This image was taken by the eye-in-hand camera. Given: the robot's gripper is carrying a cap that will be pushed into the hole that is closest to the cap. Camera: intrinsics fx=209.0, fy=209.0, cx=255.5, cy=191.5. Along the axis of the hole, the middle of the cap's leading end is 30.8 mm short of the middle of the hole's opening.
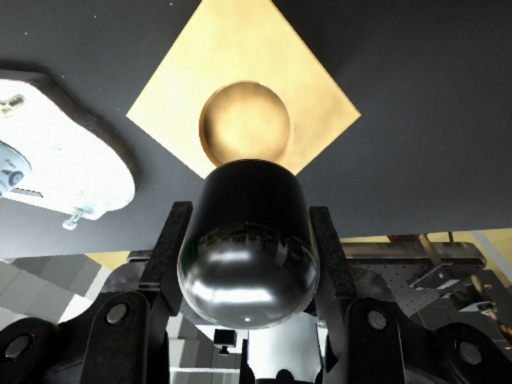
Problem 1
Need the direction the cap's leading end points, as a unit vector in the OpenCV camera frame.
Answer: [0.01, -0.64, 0.77]
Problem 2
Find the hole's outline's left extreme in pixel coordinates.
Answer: (198, 128)
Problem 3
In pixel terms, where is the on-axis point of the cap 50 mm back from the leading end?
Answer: (247, 311)
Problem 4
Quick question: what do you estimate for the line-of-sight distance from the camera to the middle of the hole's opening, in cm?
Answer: 12.6 cm
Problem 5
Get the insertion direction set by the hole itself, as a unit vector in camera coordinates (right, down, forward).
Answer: [-0.01, -0.41, 0.91]
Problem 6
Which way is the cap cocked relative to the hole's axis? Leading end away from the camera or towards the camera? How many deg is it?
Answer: towards, 15°
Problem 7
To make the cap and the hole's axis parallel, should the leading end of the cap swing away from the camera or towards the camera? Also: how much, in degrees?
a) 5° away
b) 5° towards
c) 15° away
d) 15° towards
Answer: c
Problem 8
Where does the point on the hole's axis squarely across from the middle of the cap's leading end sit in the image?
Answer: (243, 144)
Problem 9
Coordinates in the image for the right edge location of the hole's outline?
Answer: (293, 138)
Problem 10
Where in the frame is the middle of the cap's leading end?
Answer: (251, 204)
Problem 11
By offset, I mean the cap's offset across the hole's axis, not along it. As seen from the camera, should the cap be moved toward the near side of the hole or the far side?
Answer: near
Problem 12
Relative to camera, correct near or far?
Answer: Near
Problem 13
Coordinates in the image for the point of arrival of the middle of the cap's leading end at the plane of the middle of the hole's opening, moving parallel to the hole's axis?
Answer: (252, 181)
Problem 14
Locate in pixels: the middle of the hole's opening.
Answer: (246, 133)
